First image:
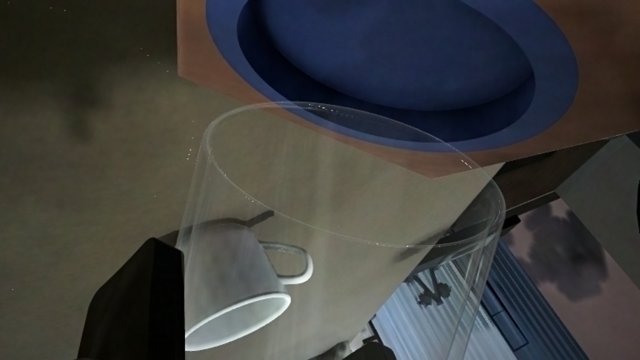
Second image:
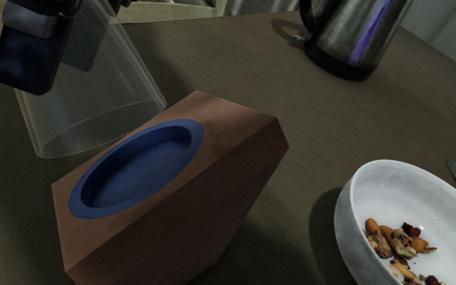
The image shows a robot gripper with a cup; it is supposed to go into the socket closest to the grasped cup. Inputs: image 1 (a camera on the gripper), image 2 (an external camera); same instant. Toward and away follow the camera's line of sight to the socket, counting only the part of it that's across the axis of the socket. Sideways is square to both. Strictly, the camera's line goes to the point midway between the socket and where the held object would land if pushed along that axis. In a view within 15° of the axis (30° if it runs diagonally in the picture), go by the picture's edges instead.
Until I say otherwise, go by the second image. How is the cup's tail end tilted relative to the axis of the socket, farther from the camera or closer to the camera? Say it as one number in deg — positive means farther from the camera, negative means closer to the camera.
+3
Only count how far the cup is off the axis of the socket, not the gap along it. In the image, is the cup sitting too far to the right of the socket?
No
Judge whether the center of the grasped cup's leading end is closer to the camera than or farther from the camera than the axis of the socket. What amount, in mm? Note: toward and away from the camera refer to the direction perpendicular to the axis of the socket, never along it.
2 mm closer
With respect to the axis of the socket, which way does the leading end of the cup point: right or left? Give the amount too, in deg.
10 degrees left
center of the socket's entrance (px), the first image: [375, 81]
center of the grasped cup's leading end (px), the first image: [345, 192]
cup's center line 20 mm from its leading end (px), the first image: [325, 266]
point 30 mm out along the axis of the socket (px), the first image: [344, 186]
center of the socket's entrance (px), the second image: [136, 162]
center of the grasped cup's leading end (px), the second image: [104, 126]
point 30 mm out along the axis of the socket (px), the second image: [109, 123]
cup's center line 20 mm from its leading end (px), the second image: [89, 93]
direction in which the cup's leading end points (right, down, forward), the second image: [0.28, 0.88, 0.37]
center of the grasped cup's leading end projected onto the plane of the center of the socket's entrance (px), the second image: [132, 166]
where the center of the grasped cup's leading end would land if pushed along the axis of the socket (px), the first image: [375, 88]
